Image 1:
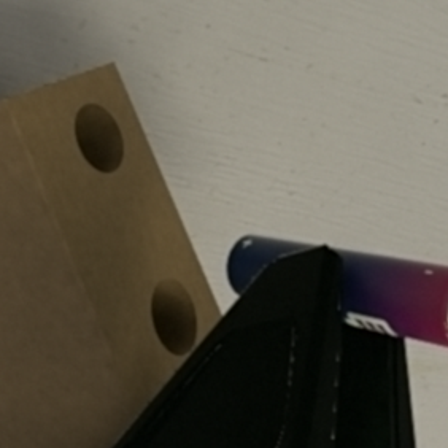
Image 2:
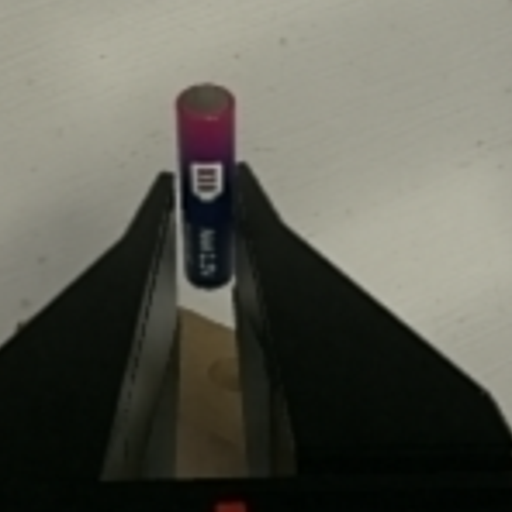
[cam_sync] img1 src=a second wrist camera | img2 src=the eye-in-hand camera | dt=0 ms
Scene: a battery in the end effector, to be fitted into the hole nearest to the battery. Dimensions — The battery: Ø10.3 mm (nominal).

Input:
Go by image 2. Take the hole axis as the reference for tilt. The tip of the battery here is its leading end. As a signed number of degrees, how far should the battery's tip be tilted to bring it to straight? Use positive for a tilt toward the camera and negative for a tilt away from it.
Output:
+26°
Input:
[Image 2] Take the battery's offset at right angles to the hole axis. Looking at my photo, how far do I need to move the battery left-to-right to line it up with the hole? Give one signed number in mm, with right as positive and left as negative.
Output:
+7.9 mm
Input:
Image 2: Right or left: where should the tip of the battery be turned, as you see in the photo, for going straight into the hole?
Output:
left
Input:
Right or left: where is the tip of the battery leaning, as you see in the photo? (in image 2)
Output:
right
